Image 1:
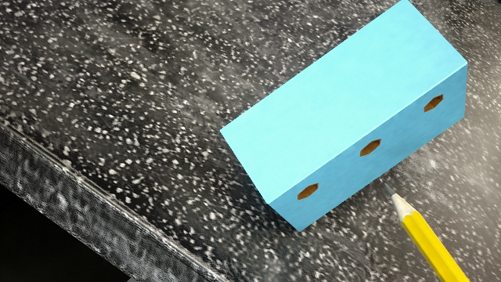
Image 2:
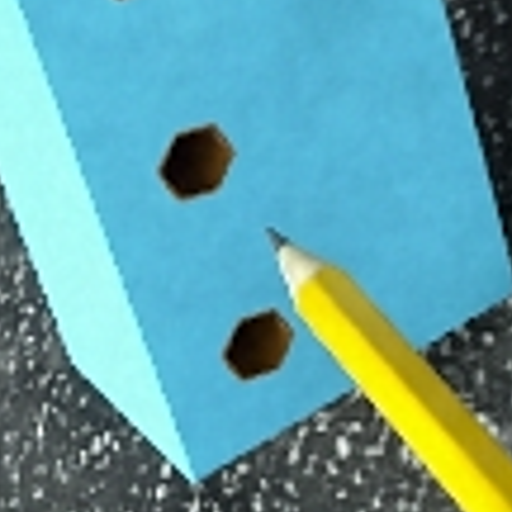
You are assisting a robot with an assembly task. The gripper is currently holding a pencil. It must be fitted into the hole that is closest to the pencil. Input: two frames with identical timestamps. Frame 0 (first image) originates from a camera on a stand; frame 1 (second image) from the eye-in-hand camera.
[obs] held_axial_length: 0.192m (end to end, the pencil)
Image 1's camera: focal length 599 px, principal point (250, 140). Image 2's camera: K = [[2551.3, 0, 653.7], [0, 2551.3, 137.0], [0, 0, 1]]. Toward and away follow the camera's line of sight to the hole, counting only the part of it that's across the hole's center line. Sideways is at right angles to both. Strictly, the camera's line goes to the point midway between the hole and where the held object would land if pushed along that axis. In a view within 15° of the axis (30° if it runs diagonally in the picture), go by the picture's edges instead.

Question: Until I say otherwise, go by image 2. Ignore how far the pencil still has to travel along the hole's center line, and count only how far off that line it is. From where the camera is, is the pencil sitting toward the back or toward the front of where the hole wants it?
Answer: back

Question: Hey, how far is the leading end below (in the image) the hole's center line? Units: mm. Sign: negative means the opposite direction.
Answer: +0.8
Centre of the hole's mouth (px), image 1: (370, 147)
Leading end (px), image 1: (384, 183)
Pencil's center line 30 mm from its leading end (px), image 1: (436, 255)
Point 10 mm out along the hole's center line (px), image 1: (387, 169)
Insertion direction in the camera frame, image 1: [-0.50, -0.74, 0.44]
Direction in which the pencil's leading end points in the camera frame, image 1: [-0.43, -0.73, 0.53]
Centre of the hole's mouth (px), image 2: (196, 162)
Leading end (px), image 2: (268, 229)
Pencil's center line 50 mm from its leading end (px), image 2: (478, 473)
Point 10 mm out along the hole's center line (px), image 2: (238, 196)
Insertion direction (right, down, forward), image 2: [-0.59, -0.37, 0.72]
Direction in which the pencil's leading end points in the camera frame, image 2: [-0.52, -0.44, 0.73]
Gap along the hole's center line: 13.3 mm
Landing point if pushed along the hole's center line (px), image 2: (212, 184)
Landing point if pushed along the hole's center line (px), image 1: (362, 154)

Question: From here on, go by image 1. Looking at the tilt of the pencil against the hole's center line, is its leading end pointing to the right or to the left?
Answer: Right

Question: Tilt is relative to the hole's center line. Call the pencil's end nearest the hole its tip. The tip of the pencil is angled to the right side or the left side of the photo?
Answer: It is angled to the right side.
